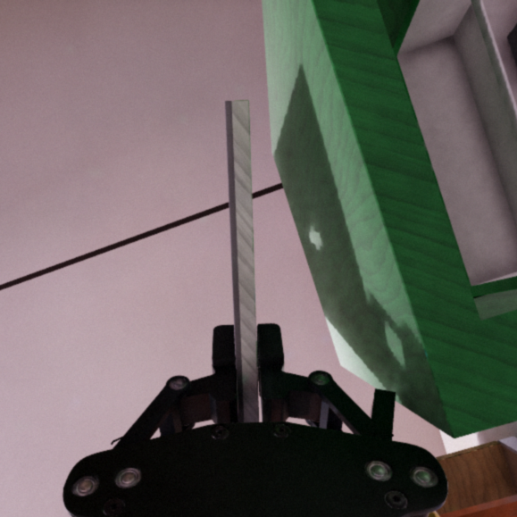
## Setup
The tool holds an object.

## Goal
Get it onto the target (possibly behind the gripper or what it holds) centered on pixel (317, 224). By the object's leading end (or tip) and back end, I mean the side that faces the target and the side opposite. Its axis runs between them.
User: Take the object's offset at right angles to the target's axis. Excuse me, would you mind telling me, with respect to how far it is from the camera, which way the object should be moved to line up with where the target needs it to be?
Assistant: Nearer the camera
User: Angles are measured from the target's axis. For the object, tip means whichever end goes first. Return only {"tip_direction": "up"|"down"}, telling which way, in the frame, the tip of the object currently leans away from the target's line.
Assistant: {"tip_direction": "down"}
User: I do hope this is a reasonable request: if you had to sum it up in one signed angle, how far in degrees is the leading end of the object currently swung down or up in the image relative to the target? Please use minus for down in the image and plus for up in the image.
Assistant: -16.2°
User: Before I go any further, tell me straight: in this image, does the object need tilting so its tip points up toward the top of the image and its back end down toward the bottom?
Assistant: Yes
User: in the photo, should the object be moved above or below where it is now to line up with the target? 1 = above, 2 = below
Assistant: 1
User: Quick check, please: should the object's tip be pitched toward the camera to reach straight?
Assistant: Yes
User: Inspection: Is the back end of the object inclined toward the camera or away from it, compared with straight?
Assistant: The back end is inclined 2.4° toward the camera.
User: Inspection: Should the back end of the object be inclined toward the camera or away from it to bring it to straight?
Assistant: The back end should be inclined 2.4° away from the camera.
